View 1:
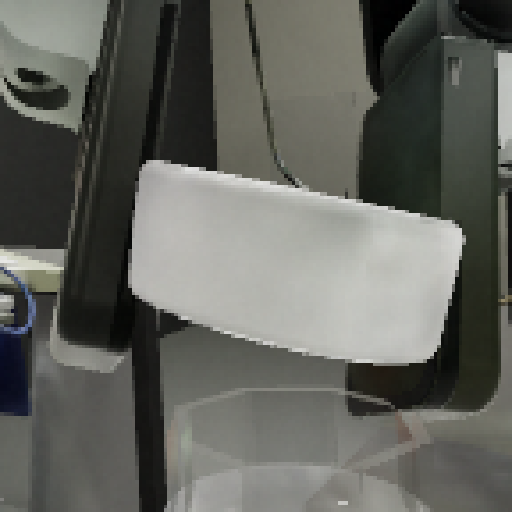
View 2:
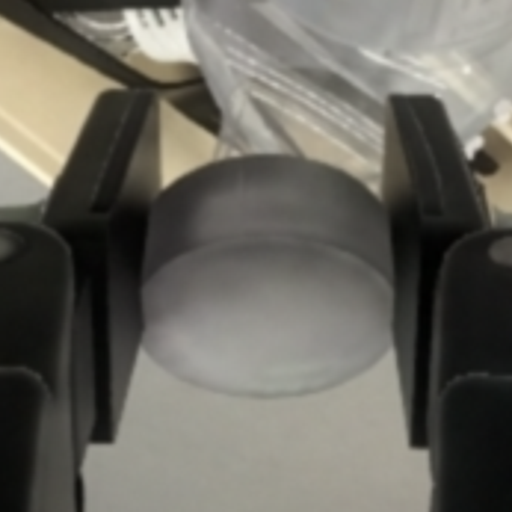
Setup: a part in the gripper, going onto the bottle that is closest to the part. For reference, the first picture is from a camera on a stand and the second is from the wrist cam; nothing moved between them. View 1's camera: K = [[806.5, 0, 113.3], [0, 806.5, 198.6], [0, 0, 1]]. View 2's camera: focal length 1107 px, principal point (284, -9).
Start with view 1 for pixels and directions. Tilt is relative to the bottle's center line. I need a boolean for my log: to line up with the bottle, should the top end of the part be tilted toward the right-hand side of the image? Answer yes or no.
no
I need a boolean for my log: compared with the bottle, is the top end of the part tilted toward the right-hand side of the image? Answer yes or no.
yes
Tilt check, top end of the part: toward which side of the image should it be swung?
Left
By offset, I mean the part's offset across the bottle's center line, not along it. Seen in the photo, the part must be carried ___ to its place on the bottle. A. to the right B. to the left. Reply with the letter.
A
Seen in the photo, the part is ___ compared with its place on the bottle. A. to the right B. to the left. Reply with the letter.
B
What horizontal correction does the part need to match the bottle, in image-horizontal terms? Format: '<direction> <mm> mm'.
right 1.5 mm
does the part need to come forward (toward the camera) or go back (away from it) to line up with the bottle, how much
forward, 1.5 mm
